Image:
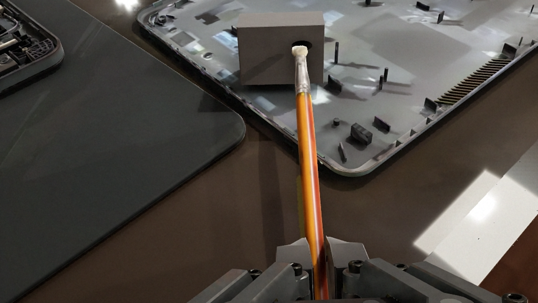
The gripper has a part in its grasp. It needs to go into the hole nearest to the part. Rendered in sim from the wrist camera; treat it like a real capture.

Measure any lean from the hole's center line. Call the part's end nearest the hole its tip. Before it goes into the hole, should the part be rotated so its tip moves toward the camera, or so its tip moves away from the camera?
It should be rotated so its tip moves away from the camera.
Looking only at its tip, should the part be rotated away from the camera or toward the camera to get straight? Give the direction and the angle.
Away from the camera, 18°
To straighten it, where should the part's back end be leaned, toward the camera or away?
It should be leaned toward the camera.
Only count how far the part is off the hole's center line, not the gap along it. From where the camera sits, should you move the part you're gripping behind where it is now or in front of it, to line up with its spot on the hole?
Behind
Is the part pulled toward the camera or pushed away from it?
pulled
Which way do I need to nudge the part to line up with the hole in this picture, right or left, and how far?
Right, 1.5 mm
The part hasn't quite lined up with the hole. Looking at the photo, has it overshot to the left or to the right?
It has overshot to the left.
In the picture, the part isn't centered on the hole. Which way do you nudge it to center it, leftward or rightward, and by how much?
Rightward, 1.5 mm
